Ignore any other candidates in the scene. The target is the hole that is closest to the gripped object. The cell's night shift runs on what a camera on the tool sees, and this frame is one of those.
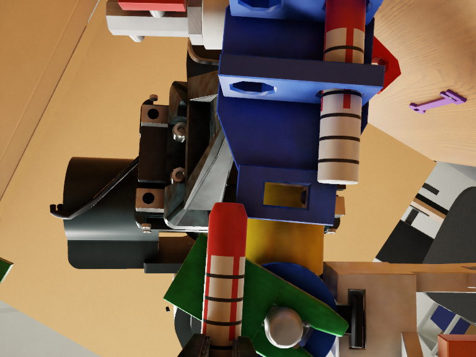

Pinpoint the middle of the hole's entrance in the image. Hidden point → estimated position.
(253, 88)
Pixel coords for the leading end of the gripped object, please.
(229, 203)
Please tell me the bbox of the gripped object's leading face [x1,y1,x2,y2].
[212, 201, 245, 204]
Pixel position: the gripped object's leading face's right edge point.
(245, 204)
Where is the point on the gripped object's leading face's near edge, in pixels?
(229, 202)
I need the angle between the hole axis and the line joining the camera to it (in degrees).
75
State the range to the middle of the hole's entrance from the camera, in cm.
9.9 cm
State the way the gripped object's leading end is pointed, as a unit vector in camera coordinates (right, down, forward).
[0.06, -0.99, 0.12]
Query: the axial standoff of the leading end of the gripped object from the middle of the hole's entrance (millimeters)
27
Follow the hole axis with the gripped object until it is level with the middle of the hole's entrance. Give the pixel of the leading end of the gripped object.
(237, 90)
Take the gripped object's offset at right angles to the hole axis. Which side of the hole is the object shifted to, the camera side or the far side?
The far side, 3 mm.
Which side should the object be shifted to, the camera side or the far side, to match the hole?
The camera side, 3 mm.
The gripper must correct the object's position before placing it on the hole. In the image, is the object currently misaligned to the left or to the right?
To the left
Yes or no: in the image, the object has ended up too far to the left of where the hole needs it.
Yes
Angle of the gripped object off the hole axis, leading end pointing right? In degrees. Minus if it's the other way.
-1
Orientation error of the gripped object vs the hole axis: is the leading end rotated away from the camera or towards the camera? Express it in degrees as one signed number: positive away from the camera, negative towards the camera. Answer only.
4
